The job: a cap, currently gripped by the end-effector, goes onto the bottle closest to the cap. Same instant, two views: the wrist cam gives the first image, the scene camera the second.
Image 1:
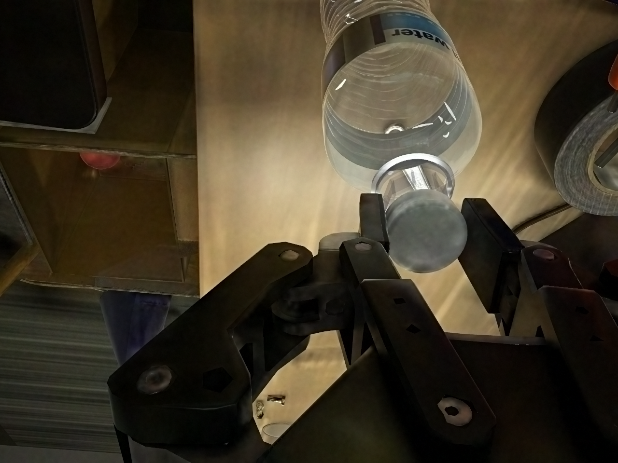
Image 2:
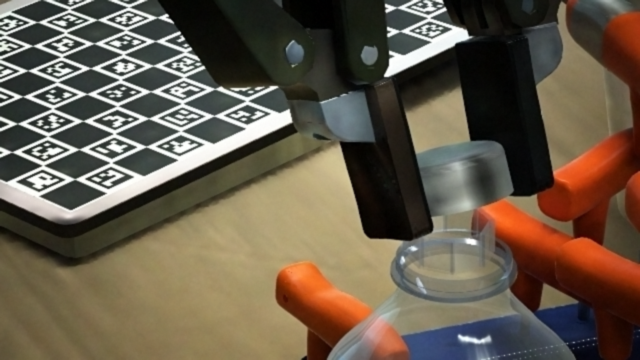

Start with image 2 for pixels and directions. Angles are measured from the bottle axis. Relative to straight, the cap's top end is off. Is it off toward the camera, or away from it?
away
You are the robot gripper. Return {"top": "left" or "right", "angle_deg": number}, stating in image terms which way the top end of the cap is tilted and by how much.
{"top": "left", "angle_deg": 13}
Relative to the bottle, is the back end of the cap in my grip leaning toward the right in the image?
No
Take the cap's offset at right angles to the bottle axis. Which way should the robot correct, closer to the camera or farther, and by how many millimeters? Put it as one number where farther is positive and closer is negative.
+2 mm
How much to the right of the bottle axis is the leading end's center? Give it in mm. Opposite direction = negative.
2
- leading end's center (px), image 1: (420, 225)
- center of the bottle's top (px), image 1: (416, 207)
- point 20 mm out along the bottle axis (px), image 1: (425, 251)
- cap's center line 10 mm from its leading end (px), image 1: (425, 239)
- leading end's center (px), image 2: (458, 201)
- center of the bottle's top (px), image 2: (449, 221)
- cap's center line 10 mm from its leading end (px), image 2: (449, 159)
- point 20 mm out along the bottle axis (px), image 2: (449, 144)
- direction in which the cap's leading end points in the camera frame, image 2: [0.22, 0.96, 0.17]
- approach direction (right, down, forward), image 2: [0.02, 0.90, 0.44]
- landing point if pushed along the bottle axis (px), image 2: (458, 224)
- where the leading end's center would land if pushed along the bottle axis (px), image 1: (418, 212)
